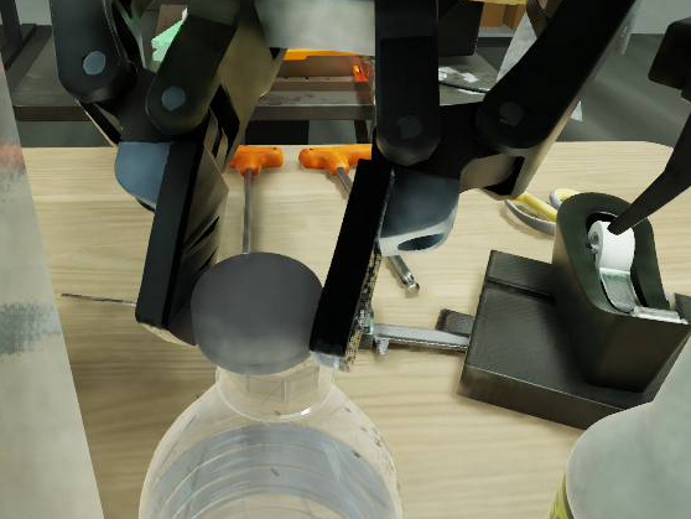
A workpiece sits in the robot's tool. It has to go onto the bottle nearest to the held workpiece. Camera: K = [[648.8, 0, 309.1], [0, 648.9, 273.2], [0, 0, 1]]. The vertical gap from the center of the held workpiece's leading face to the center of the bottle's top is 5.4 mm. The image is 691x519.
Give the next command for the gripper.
Tilt the workpiece's upper end 2.1° right and 7.9° away from the camera, pivoting on its bottom. Move the workpiece 3.4 mm right. Then push it straight on.
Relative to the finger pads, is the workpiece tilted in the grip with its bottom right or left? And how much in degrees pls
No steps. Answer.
Left, 0.8°
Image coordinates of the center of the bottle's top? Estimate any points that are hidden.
x=276, y=346
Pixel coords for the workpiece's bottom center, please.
x=259, y=325
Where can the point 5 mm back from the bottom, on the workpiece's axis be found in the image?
x=258, y=308
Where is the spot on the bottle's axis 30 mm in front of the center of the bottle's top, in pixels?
x=279, y=221
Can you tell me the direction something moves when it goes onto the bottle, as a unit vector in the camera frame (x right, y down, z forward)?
[-0.05, 0.82, 0.57]
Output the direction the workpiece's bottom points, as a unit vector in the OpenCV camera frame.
[-0.02, 0.73, 0.68]
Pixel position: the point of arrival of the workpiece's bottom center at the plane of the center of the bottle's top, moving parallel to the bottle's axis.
x=259, y=345
